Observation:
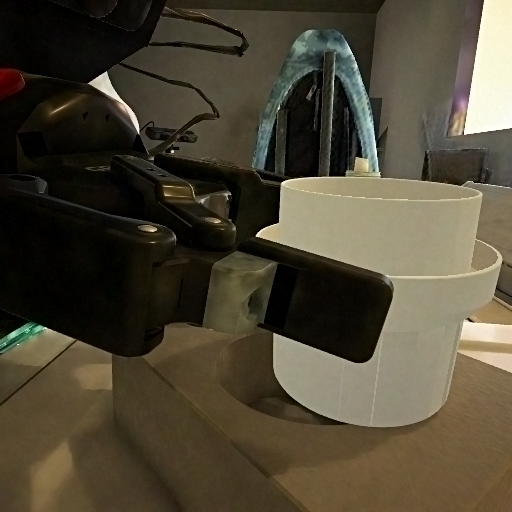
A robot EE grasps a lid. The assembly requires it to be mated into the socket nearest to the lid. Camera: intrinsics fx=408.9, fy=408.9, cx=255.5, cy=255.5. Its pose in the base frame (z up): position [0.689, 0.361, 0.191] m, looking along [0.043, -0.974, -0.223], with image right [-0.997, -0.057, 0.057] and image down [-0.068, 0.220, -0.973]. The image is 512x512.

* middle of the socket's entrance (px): (306, 367)
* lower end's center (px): (356, 372)
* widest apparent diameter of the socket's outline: 189 px
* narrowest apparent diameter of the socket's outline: 91 px
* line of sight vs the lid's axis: 59°
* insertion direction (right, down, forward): [-0.06, 0.97, 0.22]
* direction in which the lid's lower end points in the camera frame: [-0.02, 0.96, 0.28]
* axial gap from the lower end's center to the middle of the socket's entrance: 3 mm
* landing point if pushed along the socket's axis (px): (355, 381)
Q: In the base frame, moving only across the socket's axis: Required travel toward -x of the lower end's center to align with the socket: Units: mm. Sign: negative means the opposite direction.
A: -17
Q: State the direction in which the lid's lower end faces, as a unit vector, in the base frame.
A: [-0.03, -0.06, -1.00]
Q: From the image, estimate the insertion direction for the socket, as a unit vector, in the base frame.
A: [0.00, 0.00, -1.00]
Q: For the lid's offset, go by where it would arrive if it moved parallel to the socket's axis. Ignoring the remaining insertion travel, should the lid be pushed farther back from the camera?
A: Yes.
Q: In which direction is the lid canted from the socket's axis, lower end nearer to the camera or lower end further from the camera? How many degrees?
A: further, 4°
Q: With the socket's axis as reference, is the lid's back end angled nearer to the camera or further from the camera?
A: nearer
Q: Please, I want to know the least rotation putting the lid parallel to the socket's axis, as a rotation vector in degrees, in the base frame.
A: [4, -2, 0]
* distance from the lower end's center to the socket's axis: 18 mm
